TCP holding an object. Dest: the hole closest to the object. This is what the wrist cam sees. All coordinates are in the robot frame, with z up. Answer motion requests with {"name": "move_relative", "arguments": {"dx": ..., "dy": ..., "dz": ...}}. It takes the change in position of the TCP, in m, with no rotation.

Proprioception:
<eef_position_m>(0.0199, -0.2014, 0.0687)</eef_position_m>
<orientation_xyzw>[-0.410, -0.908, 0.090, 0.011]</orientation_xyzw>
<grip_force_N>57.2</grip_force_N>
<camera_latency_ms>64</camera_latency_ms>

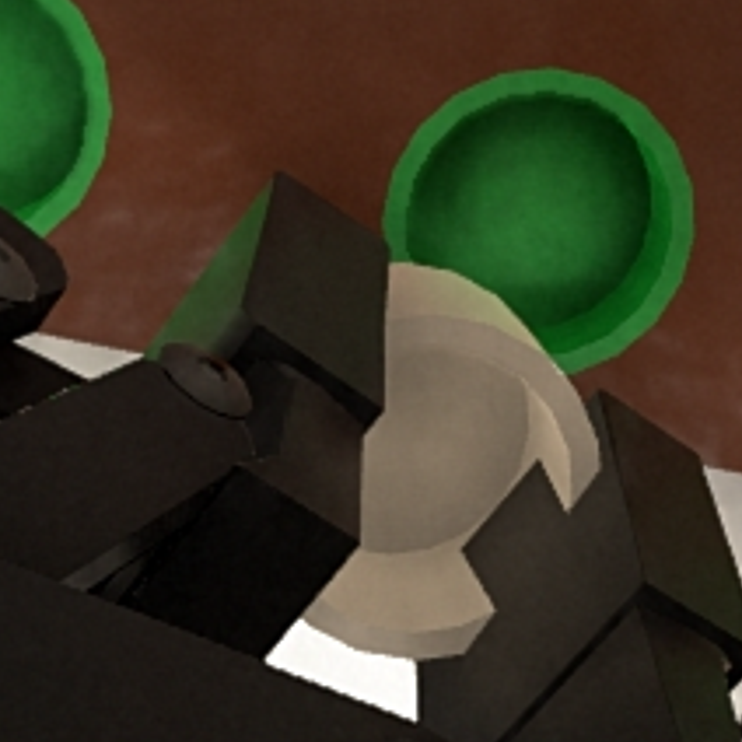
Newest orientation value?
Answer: [-0.410, -0.908, 0.090, 0.011]

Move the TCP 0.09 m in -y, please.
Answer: {"name": "move_relative", "arguments": {"dx": 0.0000, "dy": -0.0900, "dz": 0.0000}}
